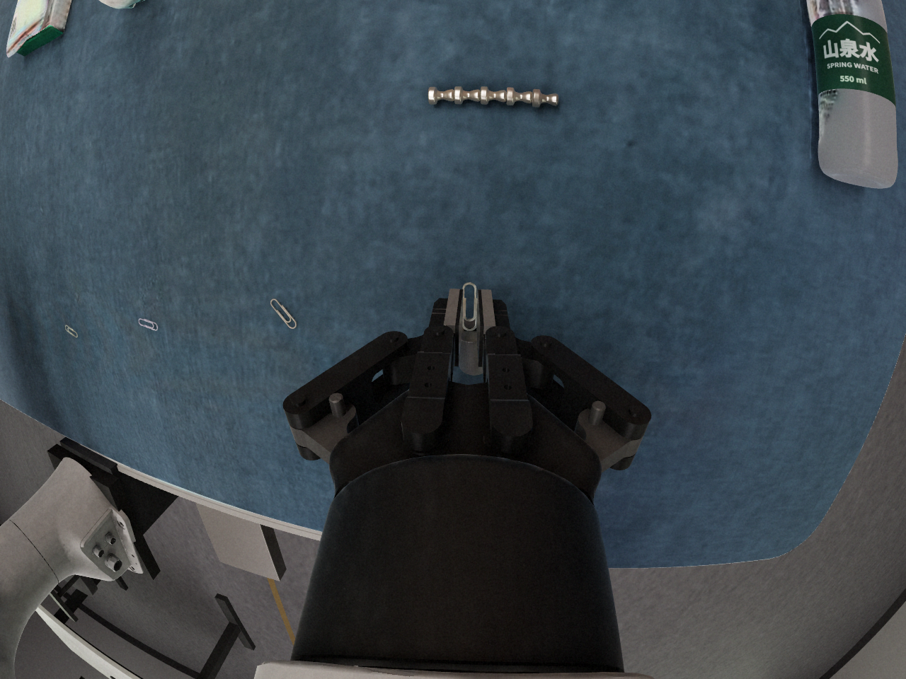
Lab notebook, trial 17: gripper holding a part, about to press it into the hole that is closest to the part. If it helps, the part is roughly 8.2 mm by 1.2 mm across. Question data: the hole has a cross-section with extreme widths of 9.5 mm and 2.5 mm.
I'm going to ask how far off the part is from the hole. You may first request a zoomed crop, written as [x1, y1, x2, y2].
[420, 260, 520, 360]
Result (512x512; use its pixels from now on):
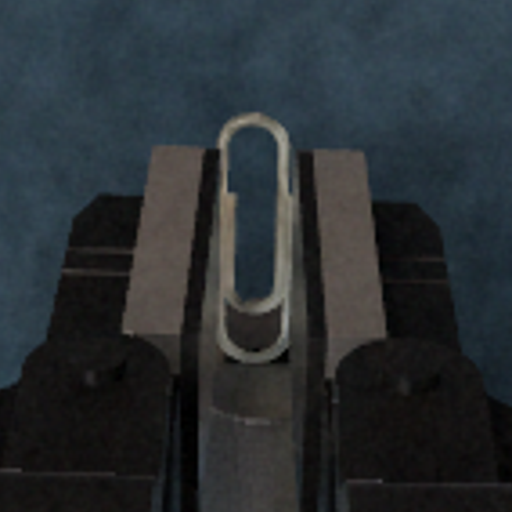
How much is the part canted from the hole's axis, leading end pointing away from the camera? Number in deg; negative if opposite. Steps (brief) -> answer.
Leading end at (252, 361)
20 mm back along its center line: (257, 191)
If it were straight, that would be at (241, 215)
The difference has a component of 25.9 px further from the camera
At about 6.57 px/mm, that's 25.9 / 6.57 = 3.9 mm
Its tail end leans asin(3.9 / 20) = 11° that way, so its leading end points nearer to the camera
So: -11
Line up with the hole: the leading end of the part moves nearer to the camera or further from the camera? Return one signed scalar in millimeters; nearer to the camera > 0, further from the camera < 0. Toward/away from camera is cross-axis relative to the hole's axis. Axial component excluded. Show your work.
Leading end at (252, 361), hole at (268, 356)
Gap along the axis ≈ 0.8 mm
Pushed straight in, it lands at (252, 367)
Its miss has a component of 9.7 px nearer to the camera
Scale that way ≈ 6.72 px/mm
Offset = 9.7 / 6.72 = 1.4 mm
So: -1.4
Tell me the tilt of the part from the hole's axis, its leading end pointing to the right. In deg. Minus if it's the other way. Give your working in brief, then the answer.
Leading end at (252, 361)
20 mm back along its center line: (257, 191)
If it were straight, that would be at (241, 215)
The difference has a component of 17.9 px to the right
At about 10.13 px/mm, that's 17.9 / 10.13 = 1.8 mm
Its tail end leans asin(1.8 / 20) = 5° that way, so its leading end points to the left
So: -5
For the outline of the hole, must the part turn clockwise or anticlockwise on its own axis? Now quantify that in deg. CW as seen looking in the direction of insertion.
2 degrees clockwise
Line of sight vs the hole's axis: 46 degrees
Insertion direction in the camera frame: [0.08, 0.70, 0.71]
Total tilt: 12 degrees
